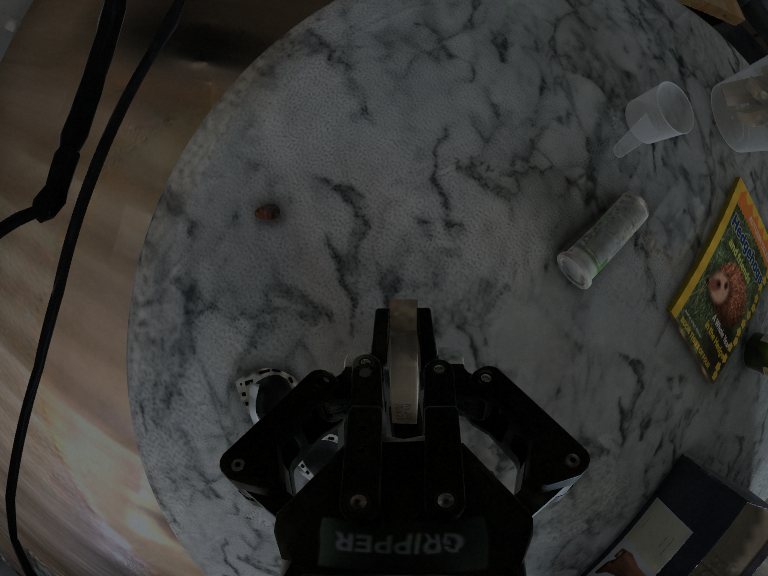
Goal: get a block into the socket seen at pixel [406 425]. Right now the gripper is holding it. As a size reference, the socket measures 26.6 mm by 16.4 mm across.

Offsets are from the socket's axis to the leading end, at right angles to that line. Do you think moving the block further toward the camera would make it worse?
No
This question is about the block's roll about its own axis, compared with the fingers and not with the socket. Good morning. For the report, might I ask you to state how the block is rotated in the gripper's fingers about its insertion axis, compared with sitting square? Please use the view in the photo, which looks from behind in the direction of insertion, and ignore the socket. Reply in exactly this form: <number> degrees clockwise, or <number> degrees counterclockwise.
4 degrees clockwise
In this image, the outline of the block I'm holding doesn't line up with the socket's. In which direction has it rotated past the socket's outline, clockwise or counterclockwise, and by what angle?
Clockwise, 10°.
